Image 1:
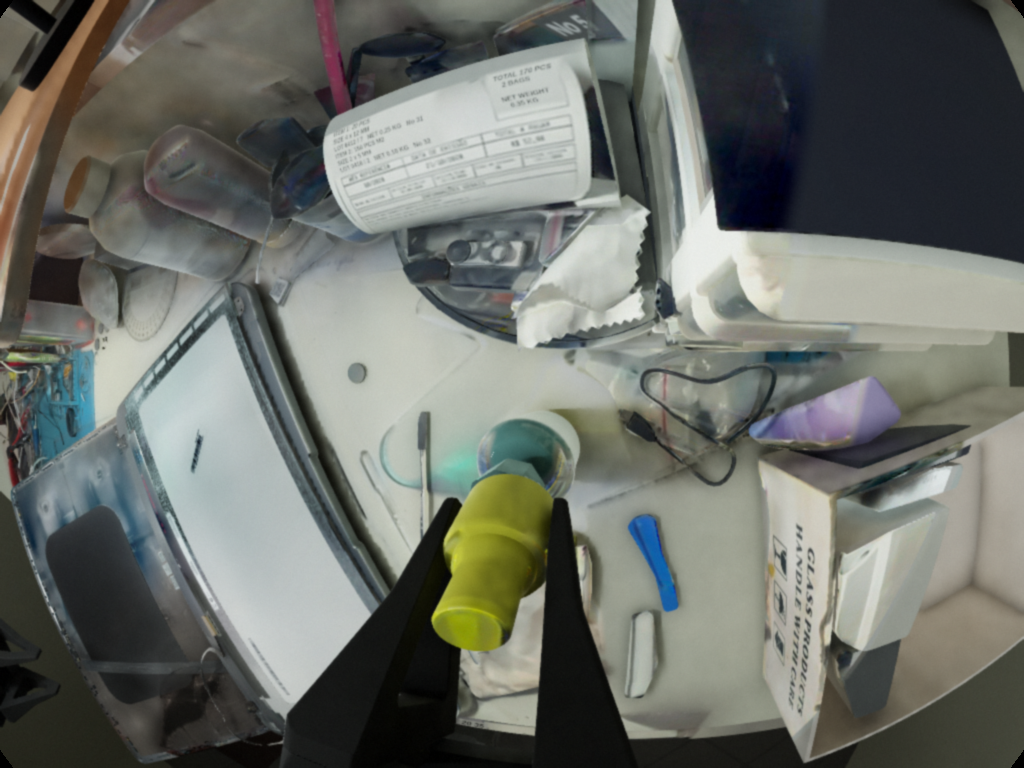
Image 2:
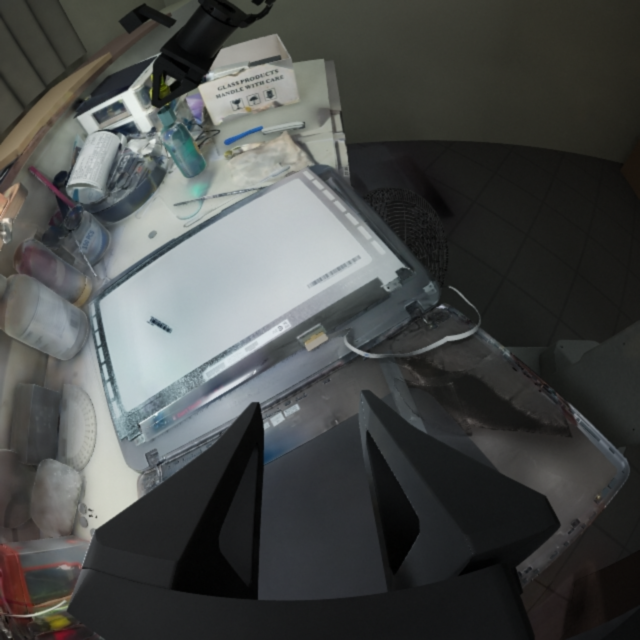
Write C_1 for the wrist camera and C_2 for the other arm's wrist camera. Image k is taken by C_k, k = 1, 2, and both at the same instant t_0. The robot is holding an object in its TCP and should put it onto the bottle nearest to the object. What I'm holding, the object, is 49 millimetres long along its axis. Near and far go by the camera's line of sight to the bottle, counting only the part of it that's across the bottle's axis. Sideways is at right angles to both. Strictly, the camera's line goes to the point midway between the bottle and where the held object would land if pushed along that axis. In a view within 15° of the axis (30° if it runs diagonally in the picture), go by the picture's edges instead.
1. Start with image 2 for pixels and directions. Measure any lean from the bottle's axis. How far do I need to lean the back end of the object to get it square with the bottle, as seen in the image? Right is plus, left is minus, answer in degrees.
-13°

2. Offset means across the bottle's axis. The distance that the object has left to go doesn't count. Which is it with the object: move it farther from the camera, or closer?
Move it closer to the camera, 5.0 mm.

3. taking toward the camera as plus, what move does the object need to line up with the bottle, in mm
+5.0 mm
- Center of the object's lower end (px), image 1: (512, 514)
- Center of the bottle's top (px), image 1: (501, 504)
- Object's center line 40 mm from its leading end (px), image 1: (479, 605)
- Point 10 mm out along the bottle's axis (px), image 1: (494, 513)
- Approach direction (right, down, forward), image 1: [0.18, 0.00, 0.98]
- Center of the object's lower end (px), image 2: (162, 102)
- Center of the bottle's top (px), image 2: (163, 110)
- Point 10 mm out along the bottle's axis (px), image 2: (161, 104)
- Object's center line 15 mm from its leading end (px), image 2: (160, 94)
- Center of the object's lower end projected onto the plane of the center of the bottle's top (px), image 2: (164, 108)
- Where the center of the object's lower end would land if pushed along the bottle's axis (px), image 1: (518, 505)

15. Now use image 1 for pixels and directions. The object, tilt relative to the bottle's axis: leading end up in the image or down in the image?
Up

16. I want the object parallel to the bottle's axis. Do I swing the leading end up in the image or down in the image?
Down
